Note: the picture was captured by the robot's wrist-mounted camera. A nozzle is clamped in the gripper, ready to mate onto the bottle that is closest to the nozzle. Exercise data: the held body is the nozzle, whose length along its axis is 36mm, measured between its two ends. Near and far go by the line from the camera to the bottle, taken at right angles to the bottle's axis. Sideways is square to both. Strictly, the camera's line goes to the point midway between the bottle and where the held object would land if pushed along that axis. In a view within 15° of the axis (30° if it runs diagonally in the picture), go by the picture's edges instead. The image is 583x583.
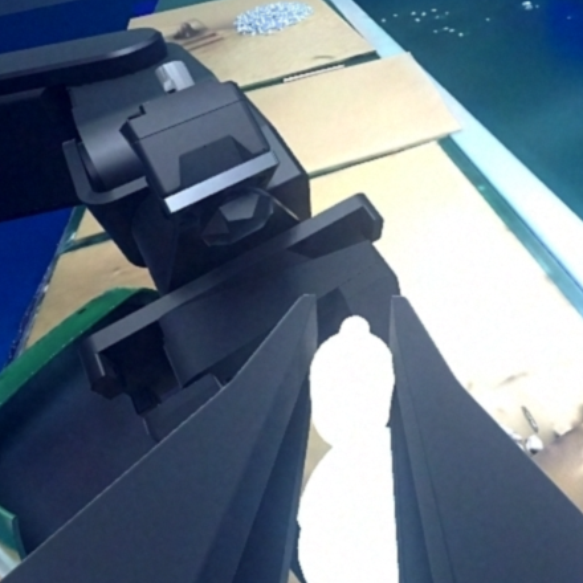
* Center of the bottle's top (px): (359, 468)
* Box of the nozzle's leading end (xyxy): [311, 365, 390, 449]
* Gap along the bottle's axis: 28.7 mm
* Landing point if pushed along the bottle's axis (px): (372, 466)

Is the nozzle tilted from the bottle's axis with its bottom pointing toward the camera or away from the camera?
Away

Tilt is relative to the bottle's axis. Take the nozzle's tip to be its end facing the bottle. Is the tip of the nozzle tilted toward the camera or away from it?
away

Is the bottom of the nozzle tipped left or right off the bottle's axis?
Left

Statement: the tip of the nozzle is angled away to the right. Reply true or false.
false
